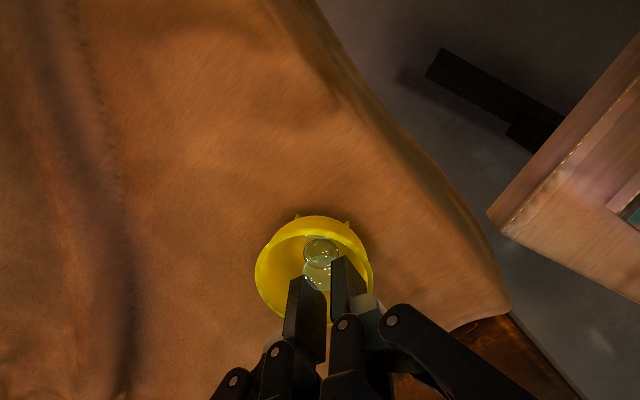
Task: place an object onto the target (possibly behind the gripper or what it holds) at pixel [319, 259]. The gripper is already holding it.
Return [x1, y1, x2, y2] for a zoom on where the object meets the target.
[280, 210, 380, 310]
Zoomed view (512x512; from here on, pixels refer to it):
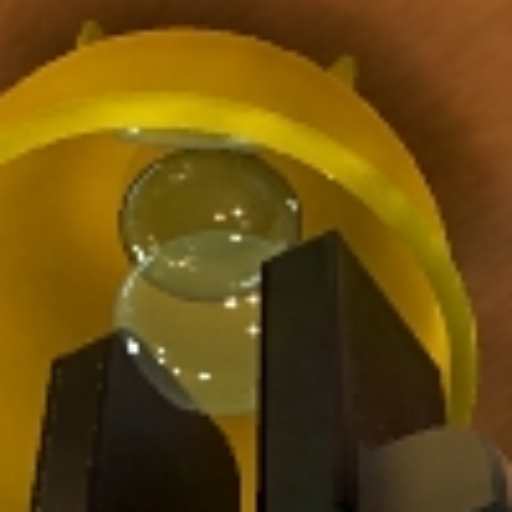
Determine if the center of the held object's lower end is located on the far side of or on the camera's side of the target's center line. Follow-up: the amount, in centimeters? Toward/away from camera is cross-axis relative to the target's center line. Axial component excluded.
camera's side, 0.94 cm
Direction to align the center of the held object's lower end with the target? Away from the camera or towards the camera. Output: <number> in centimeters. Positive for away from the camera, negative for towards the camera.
0.94
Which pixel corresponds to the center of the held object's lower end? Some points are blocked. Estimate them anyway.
(223, 305)
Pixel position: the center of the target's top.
(204, 254)
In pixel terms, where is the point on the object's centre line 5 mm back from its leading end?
(219, 339)
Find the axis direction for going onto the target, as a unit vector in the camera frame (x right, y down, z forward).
[0.09, -0.42, 0.90]
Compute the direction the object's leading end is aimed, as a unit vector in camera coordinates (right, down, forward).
[0.08, -0.46, 0.88]
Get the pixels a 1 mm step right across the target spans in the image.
9.2
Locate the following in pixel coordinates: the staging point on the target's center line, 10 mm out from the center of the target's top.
(195, 309)
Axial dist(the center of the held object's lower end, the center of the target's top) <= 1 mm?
no
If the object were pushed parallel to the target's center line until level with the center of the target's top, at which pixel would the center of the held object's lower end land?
(239, 186)
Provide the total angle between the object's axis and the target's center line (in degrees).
3°
